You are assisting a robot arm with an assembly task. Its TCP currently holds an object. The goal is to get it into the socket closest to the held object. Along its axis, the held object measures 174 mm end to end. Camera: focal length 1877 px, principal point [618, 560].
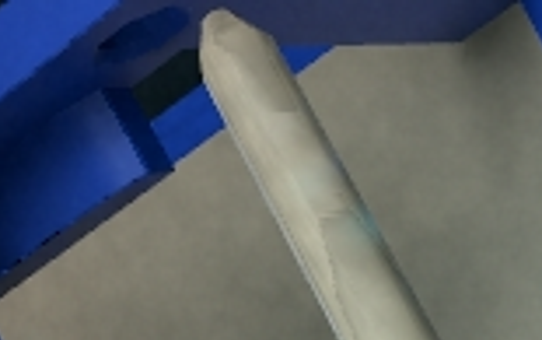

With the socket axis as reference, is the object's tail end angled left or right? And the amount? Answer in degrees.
1° left

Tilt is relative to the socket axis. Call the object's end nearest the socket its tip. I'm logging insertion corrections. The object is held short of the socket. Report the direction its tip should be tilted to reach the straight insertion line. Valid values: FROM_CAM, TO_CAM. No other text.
TO_CAM

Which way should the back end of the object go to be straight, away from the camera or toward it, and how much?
Away from the camera, 27 degrees.

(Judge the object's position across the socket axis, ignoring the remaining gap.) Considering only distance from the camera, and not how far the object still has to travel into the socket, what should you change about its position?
Move it farther from the camera

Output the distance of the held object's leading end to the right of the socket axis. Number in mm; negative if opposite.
7.9

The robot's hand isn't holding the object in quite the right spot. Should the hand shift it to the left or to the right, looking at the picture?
It should shift it to the left.

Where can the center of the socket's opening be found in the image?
[142, 35]

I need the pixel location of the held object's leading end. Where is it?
[217, 20]

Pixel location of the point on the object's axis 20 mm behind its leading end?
[289, 154]

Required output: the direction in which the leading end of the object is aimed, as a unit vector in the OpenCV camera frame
[-0.45, -0.80, 0.40]

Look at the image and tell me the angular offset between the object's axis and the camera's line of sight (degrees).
47

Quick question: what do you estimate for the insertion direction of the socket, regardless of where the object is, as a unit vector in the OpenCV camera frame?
[-0.49, -0.87, -0.06]

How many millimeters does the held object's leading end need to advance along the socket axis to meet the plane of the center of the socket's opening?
5.1 mm
